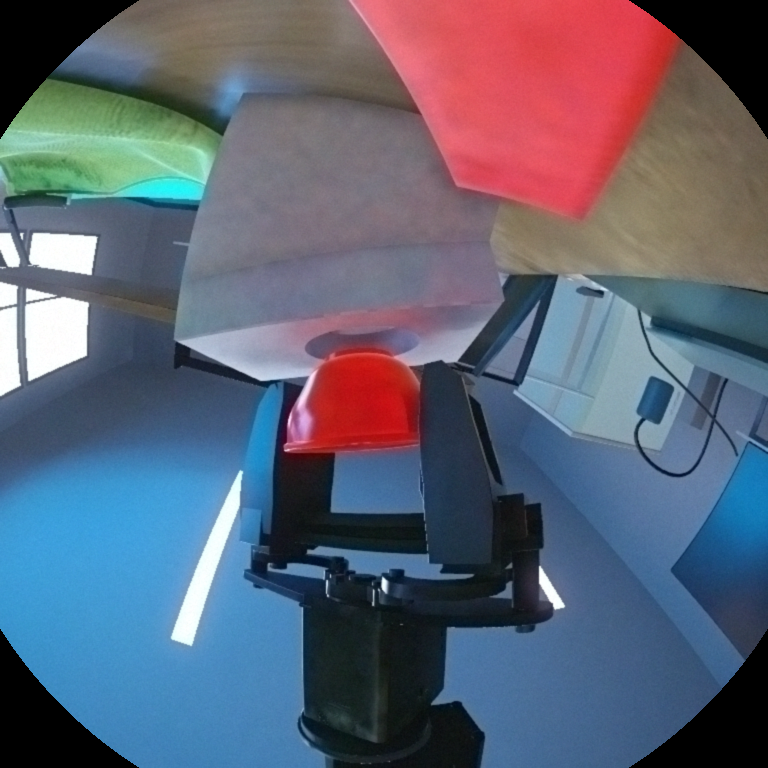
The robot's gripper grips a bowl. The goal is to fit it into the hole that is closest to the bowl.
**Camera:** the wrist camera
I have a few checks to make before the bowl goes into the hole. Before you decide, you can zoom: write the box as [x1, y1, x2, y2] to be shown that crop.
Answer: [230, 200, 480, 450]
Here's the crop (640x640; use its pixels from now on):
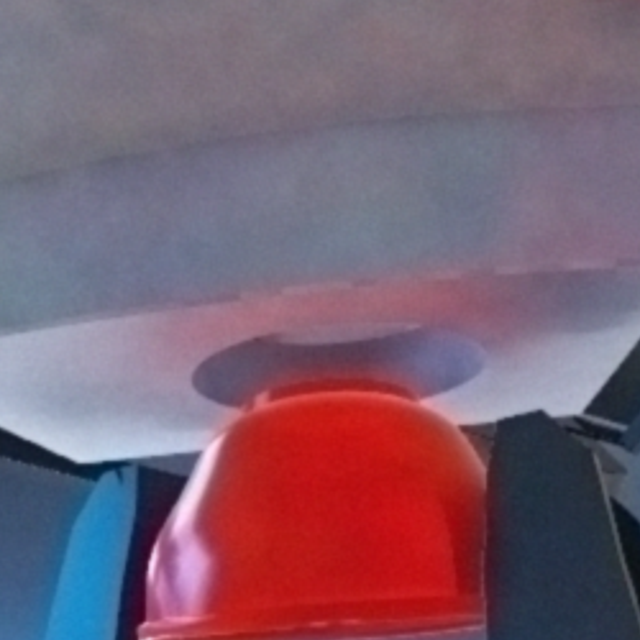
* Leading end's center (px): (330, 410)
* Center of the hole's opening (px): (339, 375)
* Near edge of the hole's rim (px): (337, 323)
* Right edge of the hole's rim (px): (485, 365)
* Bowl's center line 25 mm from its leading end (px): (345, 618)
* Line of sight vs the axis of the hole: 73 deg
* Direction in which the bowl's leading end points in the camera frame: [-0.08, -0.97, 0.24]
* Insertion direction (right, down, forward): [-0.09, -0.98, 0.17]
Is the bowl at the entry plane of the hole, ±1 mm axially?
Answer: No
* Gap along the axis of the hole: 6.4 mm
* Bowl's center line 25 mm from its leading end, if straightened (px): (347, 618)
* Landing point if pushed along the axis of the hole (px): (327, 360)
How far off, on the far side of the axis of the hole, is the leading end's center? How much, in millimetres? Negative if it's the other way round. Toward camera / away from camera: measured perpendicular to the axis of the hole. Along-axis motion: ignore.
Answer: -6.8
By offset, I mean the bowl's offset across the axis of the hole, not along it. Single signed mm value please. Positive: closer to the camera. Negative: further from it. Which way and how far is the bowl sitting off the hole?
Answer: 6.8
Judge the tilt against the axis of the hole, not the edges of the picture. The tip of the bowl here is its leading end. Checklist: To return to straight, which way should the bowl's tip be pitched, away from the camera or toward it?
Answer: The tip should be pitched 4° toward the camera.
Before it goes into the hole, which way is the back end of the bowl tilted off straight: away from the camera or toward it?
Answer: The back end is tilted 4° toward the camera.
